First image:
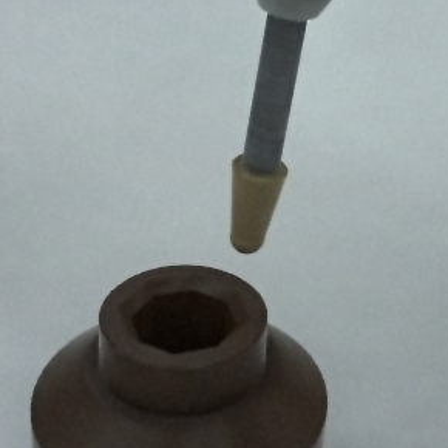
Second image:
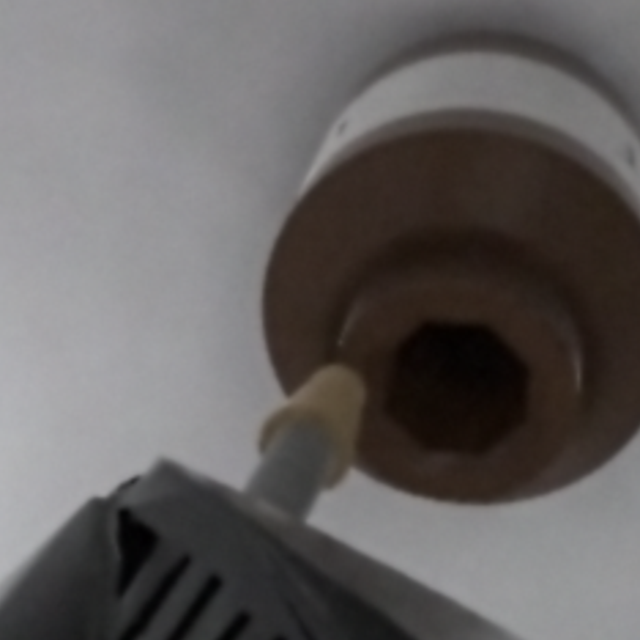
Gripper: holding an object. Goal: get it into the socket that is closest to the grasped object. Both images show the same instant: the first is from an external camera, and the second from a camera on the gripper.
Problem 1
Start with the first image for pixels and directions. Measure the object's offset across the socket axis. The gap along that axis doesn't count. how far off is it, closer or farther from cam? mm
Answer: farther, 6 mm

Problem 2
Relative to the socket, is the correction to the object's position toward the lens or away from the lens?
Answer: Toward the lens

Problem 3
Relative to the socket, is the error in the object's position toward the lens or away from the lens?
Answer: Away from the lens

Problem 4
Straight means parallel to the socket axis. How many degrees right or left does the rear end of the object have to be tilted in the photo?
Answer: 6° left.

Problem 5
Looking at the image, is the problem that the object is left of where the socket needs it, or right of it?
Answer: It's right of it.

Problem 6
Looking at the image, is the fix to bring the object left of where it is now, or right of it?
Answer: The fix is to bring it left.

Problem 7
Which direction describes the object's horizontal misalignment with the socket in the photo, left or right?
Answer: Right
